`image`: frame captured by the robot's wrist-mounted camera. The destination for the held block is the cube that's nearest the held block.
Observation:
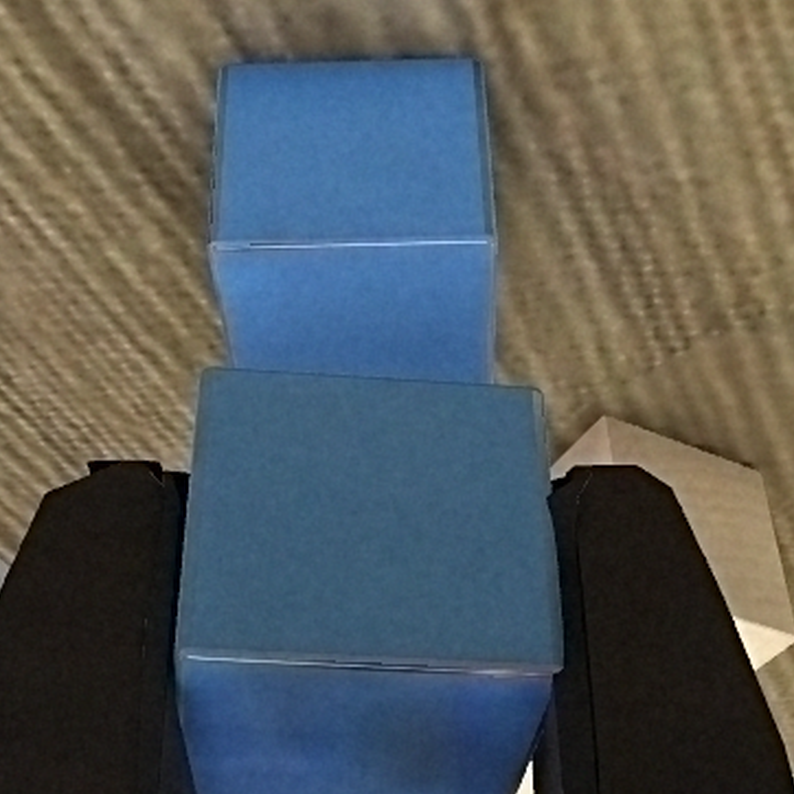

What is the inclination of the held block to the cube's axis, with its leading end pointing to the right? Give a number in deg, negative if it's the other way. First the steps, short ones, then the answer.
Leading end at (358, 477)
20 mm back along its center line: (356, 661)
If it were straight, that would be at (359, 663)
The difference has a component of 3.1 px to the left
At about 11.71 px/mm, that's 3.1 / 11.71 = 0.3 mm
Its rear end leans asin(0.3 / 20) = 1° that way, so its leading end points to the right
=> 1
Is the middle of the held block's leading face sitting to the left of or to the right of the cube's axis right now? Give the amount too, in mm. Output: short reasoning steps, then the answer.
Leading end at (358, 477), cube at (359, 343)
Gap along the axis ≈ 26.8 mm
Pushed straight on, it lands at (356, 269)
Its miss has a component of 1.9 px to the left
Scale that way ≈ 9.53 px/mm
Offset = 1.9 / 9.53 = 0.2 mm
=> 0.2 mm left
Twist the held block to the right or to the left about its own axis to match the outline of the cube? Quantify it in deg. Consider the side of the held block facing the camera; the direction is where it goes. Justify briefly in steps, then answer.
Across its leading end, its midline runs from (196, 467) to (516, 487)
Matched to the cube, that would run from (197, 481) to (519, 474)
So it's rolled about 8° to the right
=> 8 deg left
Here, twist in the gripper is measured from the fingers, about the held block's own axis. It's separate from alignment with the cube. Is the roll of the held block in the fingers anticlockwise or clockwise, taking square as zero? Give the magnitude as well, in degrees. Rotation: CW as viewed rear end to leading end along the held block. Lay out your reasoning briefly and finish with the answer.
Across its leading end, its midline runs from (196, 467) to (516, 487)
Square in the fingers, that would run from (197, 479) to (518, 475)
So it's rolled about 7° clockwise
=> 7 deg clockwise
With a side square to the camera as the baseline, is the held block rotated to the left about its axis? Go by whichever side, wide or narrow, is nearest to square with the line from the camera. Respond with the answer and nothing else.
No
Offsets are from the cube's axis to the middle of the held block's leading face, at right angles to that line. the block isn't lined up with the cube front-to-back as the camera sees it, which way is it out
forward, toward the camera
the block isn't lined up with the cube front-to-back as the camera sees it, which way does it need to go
back, away from the camera
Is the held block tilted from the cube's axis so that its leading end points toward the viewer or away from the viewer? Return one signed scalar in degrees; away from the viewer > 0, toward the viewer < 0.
1
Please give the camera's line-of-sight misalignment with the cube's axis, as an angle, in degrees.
48
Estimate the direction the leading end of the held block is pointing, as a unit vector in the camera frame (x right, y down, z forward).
[-0.01, -0.79, 0.61]
